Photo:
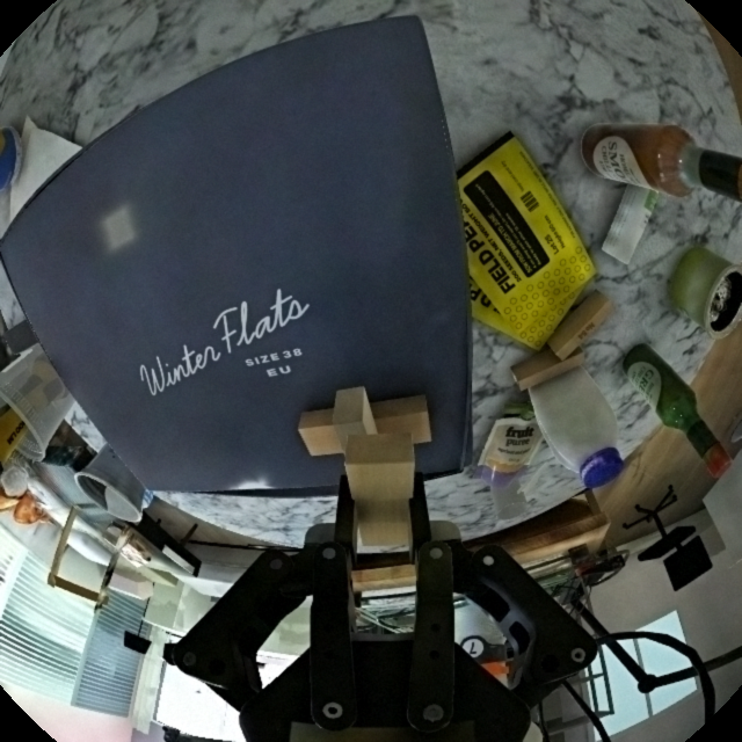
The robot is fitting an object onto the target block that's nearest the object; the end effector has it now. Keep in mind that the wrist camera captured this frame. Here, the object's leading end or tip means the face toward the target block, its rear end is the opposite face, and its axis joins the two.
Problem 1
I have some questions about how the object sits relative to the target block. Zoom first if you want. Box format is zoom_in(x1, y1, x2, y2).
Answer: zoom_in(230, 280, 490, 540)
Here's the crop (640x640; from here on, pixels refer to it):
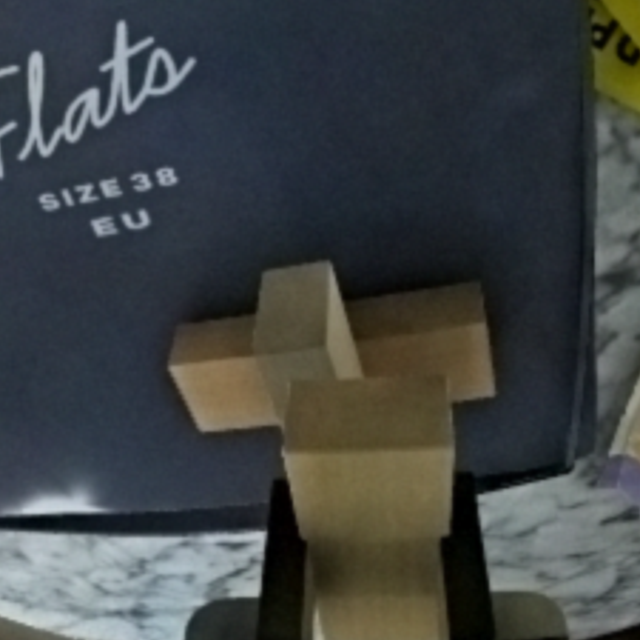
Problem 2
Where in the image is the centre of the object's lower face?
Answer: (376, 507)
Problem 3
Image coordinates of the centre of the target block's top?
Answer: (332, 470)
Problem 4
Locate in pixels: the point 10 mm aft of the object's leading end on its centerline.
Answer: (377, 552)
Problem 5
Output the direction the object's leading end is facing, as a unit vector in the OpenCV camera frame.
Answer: [0.01, -0.60, 0.80]
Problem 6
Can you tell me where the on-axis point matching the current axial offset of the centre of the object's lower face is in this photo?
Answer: (330, 540)
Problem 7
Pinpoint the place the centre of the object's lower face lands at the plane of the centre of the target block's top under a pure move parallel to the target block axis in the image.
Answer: (376, 436)
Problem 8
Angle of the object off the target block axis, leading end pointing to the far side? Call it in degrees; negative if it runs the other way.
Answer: -1
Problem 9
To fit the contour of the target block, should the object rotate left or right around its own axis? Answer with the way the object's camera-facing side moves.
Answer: Left
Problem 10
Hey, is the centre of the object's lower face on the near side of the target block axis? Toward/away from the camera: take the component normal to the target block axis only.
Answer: Yes
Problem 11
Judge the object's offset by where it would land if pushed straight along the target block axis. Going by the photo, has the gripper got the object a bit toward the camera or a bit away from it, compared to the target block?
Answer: A bit toward the camera, 12 mm.
